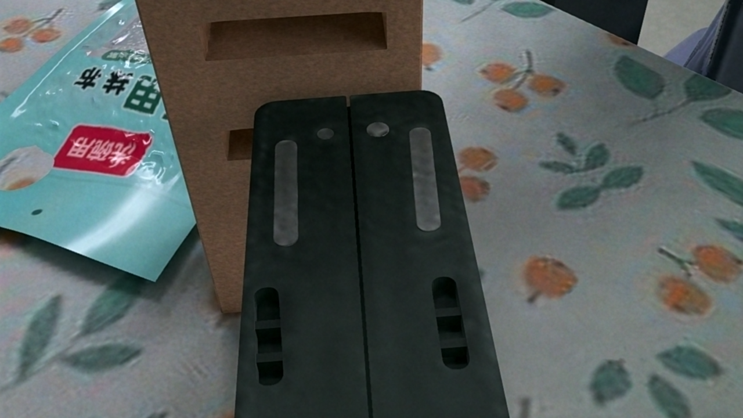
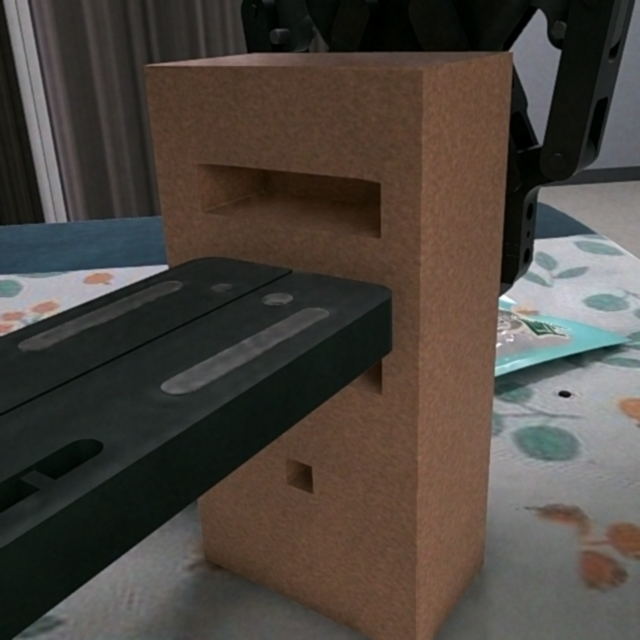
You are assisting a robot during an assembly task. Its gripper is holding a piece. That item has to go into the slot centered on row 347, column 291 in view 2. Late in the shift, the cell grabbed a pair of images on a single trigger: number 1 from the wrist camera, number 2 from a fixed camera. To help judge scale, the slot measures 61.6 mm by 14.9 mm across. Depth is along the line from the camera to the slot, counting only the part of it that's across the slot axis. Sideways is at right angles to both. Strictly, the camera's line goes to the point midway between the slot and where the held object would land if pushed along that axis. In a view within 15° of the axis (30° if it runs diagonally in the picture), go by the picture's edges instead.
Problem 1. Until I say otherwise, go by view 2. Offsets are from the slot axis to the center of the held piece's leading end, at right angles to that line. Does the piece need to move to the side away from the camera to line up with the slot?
Yes
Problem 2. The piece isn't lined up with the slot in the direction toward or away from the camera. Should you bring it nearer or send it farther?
Farther
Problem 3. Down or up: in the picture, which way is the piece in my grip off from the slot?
up
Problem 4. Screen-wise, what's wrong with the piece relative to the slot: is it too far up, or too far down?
It's too far up on the screen.
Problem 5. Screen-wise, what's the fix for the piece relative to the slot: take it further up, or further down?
Take it further down on the screen.
